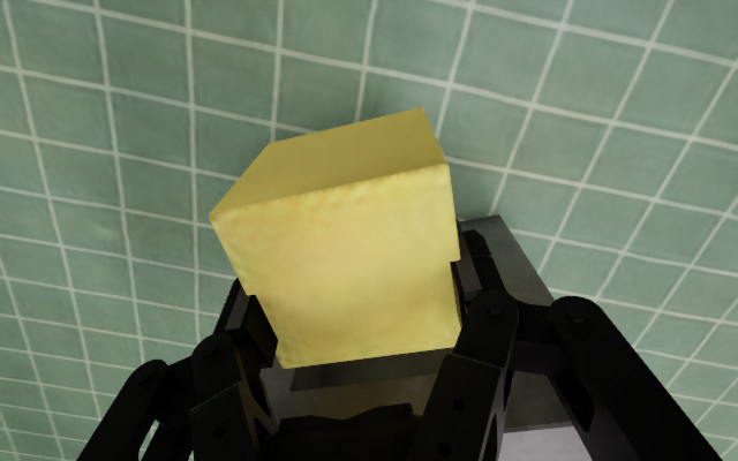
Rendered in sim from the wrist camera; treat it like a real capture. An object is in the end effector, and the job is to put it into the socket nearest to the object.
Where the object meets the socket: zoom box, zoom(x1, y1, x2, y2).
zoom(110, 1, 570, 461)
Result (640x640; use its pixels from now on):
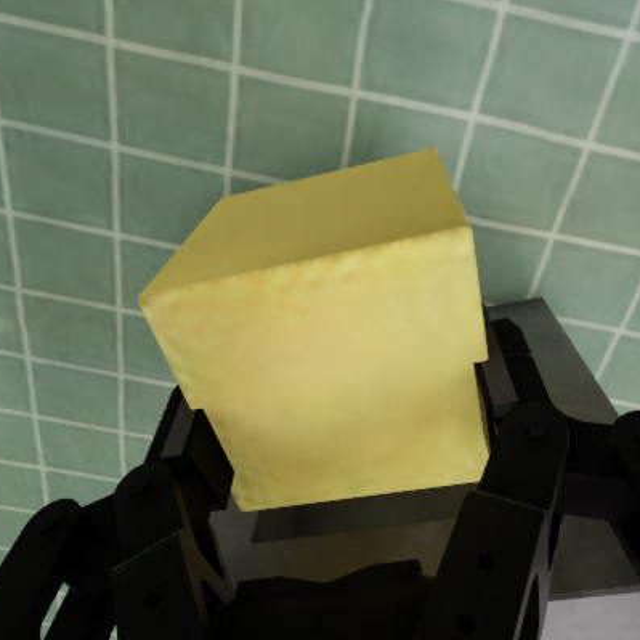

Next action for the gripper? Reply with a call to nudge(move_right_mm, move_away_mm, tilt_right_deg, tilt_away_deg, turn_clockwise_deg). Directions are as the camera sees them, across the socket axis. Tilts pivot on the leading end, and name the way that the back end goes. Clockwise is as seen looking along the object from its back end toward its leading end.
nudge(-0.2, 0.8, 0, 3, 0)

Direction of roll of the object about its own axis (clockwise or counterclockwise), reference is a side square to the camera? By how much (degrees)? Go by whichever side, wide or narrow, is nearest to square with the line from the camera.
11 deg clockwise
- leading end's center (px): [369, 413]
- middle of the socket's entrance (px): [376, 443]
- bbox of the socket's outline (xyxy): [249, 369, 510, 544]
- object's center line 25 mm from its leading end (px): [352, 350]
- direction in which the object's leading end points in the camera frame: [0.21, 0.84, 0.49]
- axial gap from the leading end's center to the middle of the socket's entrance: 13.6 mm
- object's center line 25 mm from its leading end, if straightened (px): [351, 347]
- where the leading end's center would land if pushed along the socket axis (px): [377, 445]
